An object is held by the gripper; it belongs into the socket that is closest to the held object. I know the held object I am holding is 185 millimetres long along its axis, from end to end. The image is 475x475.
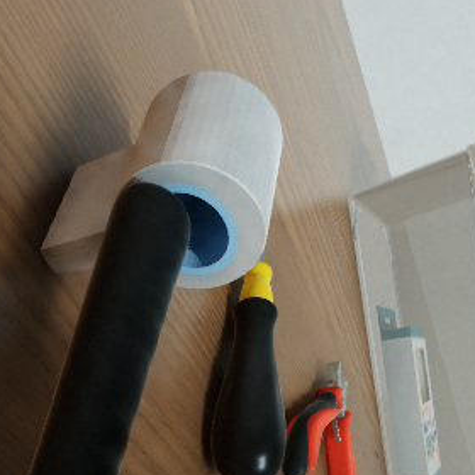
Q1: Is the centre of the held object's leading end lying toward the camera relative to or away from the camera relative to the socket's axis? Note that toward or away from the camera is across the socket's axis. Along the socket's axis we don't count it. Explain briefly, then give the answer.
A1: Leading end at (155, 210), socket at (186, 232)
Gap along the axis ≈ 0.5 mm
Pushed straight in, it lands at (156, 208)
Its miss has a component of 13.6 px toward the camera
Scale that way ≈ 3.57 px/mm
Offset = 13.6 / 3.57 = 3.8 mm
Answer: toward
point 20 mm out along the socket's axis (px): (169, 296)
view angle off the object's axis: 42 degrees
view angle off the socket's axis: 41 degrees
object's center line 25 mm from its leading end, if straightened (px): (129, 292)
